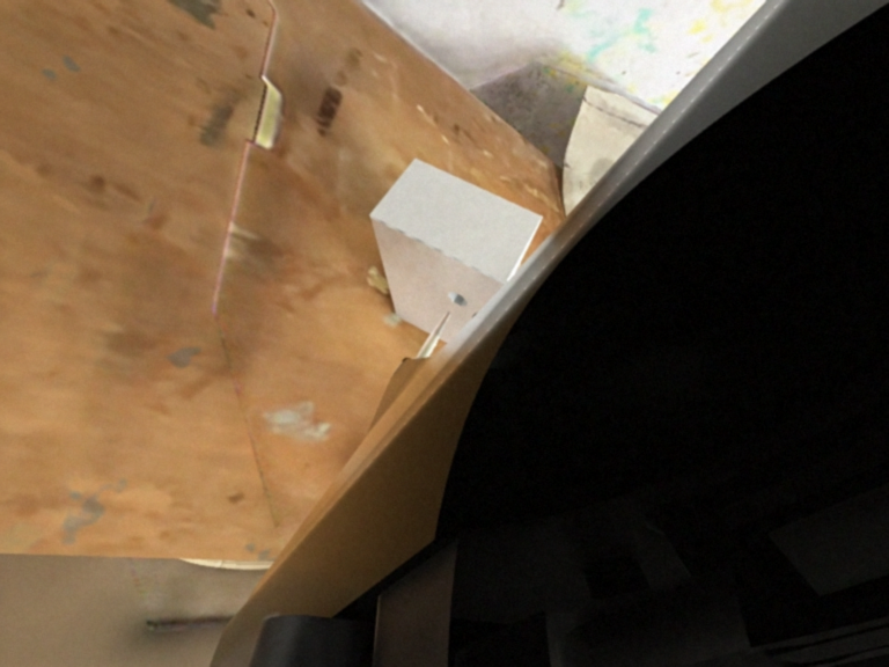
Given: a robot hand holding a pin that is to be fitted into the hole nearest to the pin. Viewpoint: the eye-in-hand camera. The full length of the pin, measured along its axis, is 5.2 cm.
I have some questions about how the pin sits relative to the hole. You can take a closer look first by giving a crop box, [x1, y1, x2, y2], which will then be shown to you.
[400, 270, 520, 390]
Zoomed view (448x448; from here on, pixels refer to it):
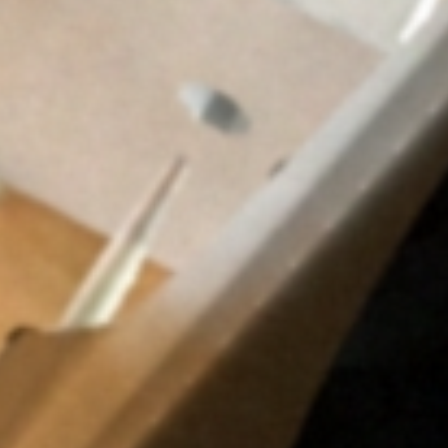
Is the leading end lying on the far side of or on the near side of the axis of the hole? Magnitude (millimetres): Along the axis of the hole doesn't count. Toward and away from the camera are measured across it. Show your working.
Leading end at (184, 155), hole at (214, 109)
Gap along the axis ≈ 7.4 mm
Pushed straight in, it lands at (216, 103)
Its miss has a component of 5.9 px to the near side
Scale that way ≈ 3.76 px/mm
Offset = 5.9 / 3.76 = 1.6 mm
=> near side, 1.6 mm
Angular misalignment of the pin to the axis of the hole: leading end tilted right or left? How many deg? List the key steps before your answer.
Leading end at (184, 155)
20 mm back along its center line: (95, 303)
If it were straight, that would be at (93, 305)
The difference has a component of 0.7 px right
At about 9.54 px/mm, that's 0.7 / 9.54 = 0.1 mm
Its tail end leans asin(0.1 / 20) = 0° that way
=> 0 deg
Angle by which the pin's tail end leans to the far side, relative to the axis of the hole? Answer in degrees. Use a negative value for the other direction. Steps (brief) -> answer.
If it were straight, the pin would be seen about 68° from end-on
It's seen about 65° from end-on
Its tail end leans 68 - 65 = 3° to the near side, so its leading end points to the far side
=> -3
